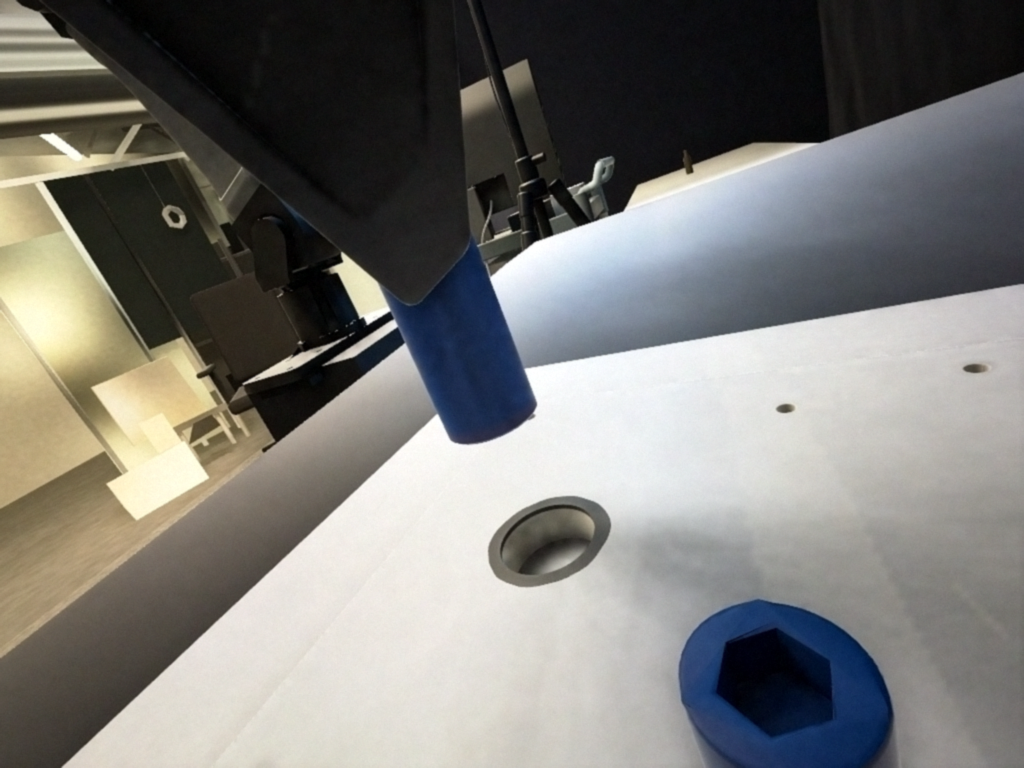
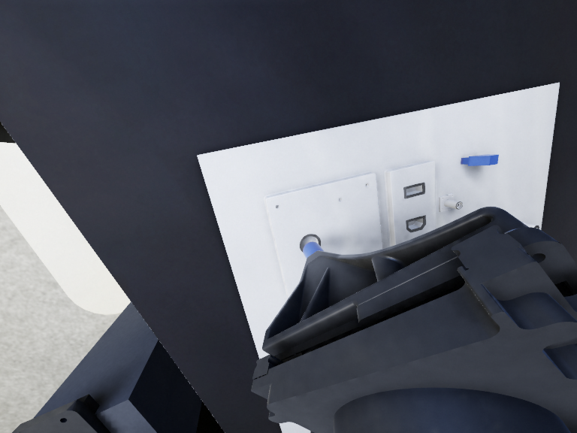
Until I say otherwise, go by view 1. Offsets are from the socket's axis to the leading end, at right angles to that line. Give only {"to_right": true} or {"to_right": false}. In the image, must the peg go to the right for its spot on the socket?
{"to_right": true}

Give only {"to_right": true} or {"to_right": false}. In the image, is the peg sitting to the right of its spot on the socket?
{"to_right": false}

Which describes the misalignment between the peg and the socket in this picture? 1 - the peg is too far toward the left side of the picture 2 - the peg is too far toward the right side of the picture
1

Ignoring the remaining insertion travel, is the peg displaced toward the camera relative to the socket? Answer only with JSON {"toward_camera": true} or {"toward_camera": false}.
{"toward_camera": false}

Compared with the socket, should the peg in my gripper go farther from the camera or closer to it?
It should go closer to the camera.
